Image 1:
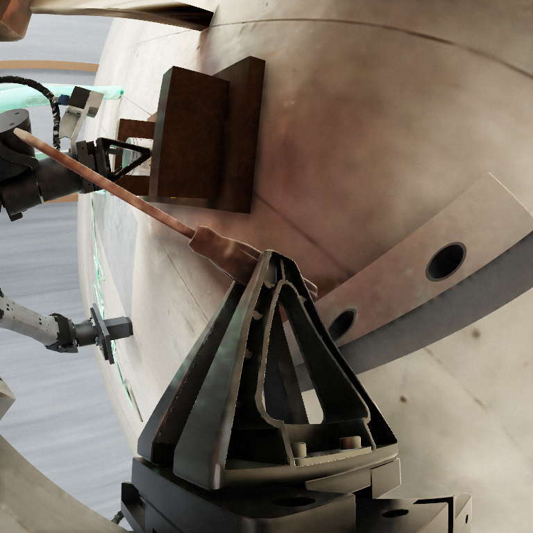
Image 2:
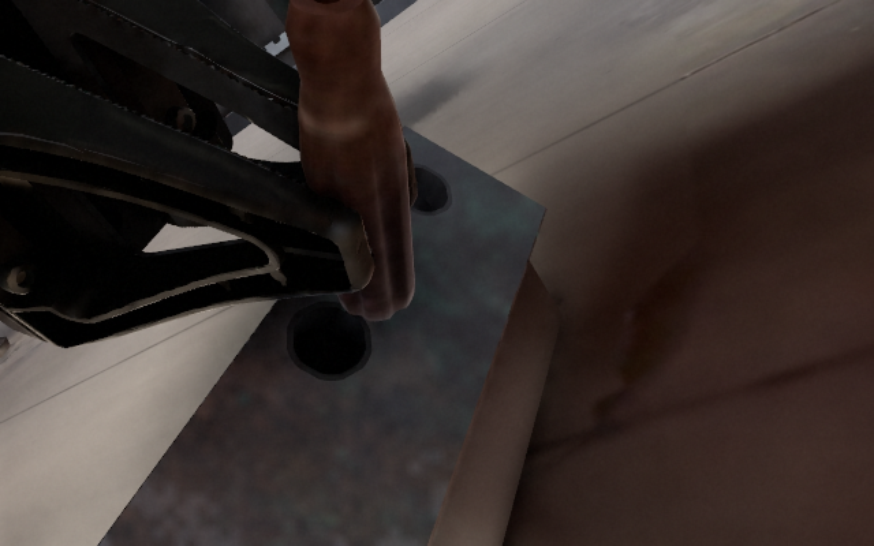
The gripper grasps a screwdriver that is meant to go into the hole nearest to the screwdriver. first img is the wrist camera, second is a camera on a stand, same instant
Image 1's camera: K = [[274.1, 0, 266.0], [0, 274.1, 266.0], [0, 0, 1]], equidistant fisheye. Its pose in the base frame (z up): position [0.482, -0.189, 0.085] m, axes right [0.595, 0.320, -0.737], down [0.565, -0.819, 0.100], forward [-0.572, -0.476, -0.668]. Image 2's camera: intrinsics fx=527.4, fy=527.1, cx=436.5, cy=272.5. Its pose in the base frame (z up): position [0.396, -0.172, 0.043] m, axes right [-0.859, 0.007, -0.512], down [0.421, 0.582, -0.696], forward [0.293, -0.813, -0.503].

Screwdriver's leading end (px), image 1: (309, 300)
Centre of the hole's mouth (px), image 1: (340, 324)
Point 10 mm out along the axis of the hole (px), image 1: (324, 310)
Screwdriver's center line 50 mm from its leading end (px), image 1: (205, 242)
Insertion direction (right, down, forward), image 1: [0.76, 0.64, 0.11]
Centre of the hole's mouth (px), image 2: (330, 339)
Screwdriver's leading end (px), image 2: (377, 294)
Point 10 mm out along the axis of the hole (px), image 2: (340, 316)
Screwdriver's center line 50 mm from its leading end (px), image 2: (336, 41)
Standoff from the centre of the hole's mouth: 15.6 mm
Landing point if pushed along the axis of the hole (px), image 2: (357, 330)
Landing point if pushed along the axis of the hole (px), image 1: (334, 322)
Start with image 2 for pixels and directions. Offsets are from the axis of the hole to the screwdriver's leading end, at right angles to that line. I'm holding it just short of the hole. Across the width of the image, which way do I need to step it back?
To the left.
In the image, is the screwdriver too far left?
No
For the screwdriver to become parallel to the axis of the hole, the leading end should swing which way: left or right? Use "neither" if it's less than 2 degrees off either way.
Left
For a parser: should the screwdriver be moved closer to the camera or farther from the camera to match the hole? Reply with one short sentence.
It should be moved closer to the camera.
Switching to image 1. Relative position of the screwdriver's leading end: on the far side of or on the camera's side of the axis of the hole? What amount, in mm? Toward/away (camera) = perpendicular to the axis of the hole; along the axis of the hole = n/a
Far side, 6.1 mm
